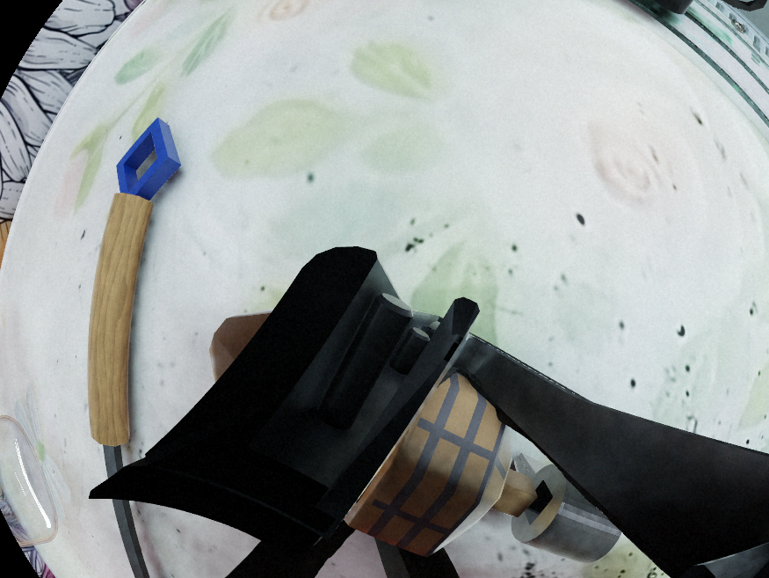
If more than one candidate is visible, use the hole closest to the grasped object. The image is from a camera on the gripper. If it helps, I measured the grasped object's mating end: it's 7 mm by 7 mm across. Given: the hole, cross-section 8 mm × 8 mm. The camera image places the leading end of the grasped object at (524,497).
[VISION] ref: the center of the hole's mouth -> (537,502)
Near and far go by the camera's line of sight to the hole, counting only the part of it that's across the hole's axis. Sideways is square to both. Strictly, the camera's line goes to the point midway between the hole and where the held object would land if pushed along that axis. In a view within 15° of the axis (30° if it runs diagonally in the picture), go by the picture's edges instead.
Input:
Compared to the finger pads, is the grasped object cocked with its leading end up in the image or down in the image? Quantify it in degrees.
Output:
down, 1°
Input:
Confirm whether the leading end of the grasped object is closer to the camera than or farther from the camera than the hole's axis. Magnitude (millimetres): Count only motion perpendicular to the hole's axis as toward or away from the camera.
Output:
farther, 2 mm
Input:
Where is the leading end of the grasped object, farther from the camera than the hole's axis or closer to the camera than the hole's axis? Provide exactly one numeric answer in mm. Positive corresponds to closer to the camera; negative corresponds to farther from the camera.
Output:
-2
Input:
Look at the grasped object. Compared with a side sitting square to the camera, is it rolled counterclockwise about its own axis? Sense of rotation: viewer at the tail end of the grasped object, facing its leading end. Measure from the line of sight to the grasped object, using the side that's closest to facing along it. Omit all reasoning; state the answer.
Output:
no
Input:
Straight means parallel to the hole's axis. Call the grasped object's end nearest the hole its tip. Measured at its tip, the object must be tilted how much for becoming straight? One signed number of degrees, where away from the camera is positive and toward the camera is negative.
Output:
-6°
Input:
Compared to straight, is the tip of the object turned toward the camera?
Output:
No
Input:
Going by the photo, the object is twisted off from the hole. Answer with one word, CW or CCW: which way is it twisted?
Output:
CW
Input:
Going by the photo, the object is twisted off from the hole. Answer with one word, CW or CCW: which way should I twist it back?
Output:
CCW
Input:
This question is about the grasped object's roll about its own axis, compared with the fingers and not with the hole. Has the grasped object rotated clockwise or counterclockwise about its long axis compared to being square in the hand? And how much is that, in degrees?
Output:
counterclockwise, 1°
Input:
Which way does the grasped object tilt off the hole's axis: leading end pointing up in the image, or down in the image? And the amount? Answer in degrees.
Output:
up, 3°
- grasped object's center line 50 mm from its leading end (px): (306,391)
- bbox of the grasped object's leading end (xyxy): [512, 476, 538, 518]
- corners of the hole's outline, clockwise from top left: (543,479), (553,497), (529,526), (522,506)
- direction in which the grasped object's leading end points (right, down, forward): [0.86, 0.50, 0.07]
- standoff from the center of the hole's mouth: 2 mm
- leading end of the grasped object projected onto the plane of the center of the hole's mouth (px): (532,500)
